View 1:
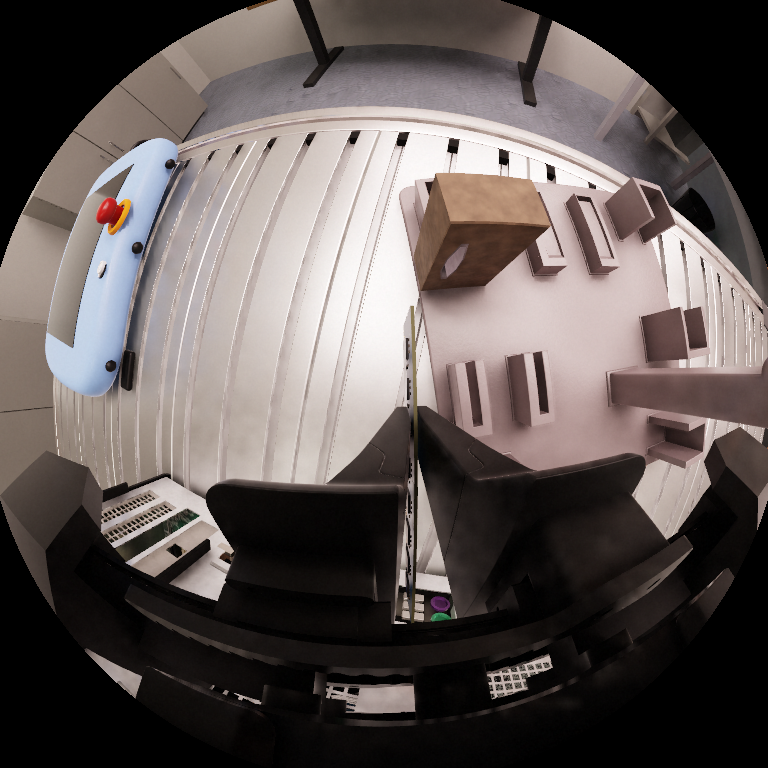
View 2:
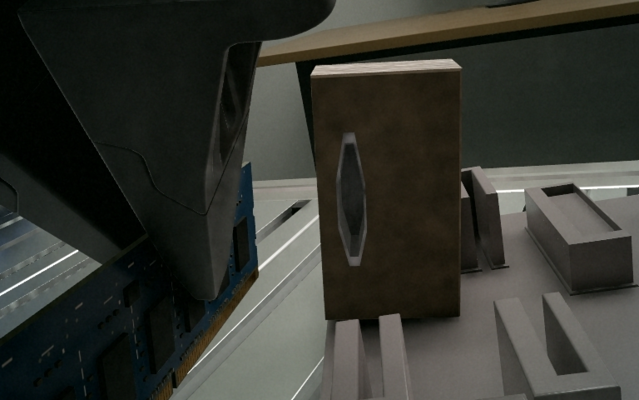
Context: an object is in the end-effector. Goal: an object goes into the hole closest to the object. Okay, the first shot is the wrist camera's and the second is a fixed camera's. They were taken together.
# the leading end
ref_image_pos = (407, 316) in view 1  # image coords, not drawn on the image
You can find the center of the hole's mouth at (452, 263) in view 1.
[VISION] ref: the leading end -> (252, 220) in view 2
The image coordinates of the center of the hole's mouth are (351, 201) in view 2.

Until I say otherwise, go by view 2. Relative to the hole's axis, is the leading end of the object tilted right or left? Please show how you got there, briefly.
Leading end at (252, 220)
50 mm back along its center line: (174, 301)
If it were straight, that would be at (209, 313)
The difference has a component of 36.9 px left
At about 5.59 px/mm, that's 36.9 / 5.59 = 6.6 mm
Its back end leans asin(6.6 / 50) = 8° that way, so its leading end points right
So: Right

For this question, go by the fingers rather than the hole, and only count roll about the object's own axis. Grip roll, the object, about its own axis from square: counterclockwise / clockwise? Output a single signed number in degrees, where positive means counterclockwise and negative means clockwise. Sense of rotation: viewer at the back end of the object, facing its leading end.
-1
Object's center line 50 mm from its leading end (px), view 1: (411, 443)
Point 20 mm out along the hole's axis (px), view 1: (461, 306)
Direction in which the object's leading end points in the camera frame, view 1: [-0.02, -1.00, 0.03]
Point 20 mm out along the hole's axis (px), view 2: (350, 225)
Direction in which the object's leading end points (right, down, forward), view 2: [0.19, -0.26, 0.95]
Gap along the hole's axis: 22.6 mm
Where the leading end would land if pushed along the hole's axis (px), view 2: (265, 193)
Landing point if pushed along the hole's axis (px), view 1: (399, 265)

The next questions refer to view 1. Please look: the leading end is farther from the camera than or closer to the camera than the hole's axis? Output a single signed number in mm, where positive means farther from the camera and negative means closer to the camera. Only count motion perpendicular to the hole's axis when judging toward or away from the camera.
-8.8
